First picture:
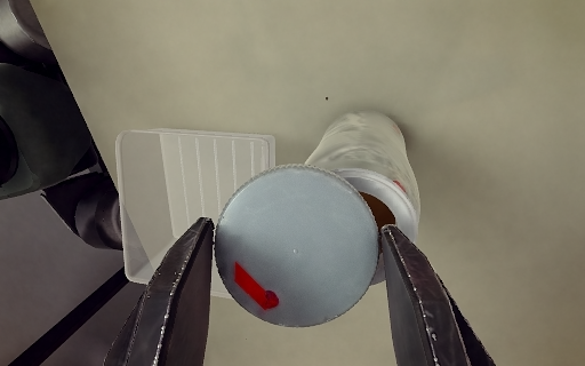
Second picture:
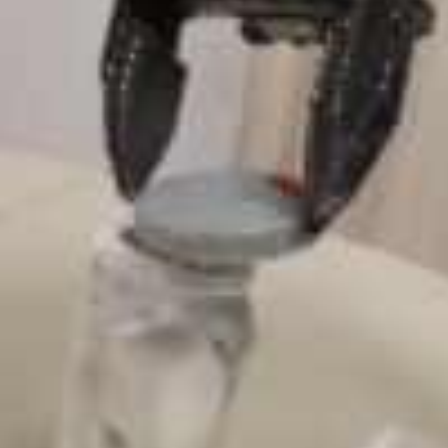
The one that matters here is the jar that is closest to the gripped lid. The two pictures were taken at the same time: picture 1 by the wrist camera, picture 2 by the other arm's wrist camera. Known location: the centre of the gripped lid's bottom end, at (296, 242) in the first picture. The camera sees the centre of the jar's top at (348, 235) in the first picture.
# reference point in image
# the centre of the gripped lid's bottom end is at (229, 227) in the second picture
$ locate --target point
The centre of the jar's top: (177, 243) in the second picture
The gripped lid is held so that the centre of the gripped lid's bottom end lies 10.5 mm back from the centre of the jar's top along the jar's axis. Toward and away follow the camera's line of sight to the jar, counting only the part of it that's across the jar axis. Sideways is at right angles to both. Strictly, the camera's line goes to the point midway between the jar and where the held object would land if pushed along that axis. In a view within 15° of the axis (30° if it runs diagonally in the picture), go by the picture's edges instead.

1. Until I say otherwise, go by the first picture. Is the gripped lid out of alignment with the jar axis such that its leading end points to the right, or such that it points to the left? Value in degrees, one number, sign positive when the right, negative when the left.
-6

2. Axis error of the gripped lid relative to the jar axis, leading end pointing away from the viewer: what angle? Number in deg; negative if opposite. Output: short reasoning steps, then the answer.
If it were straight, the gripped lid would be seen about 33° from end-on
It's seen about 17° from end-on
Its rear end leans 33 - 17 = 16° toward the viewer, so its leading end points away from the viewer
=> 16
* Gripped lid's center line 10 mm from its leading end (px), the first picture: (295, 251)
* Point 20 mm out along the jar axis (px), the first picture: (342, 269)
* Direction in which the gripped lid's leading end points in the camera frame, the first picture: [0.05, -0.12, 0.99]
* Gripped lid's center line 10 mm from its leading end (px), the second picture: (225, 193)
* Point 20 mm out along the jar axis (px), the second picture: (188, 177)
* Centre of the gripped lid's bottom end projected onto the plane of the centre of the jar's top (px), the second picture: (222, 262)
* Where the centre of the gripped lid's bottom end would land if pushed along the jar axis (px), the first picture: (303, 226)
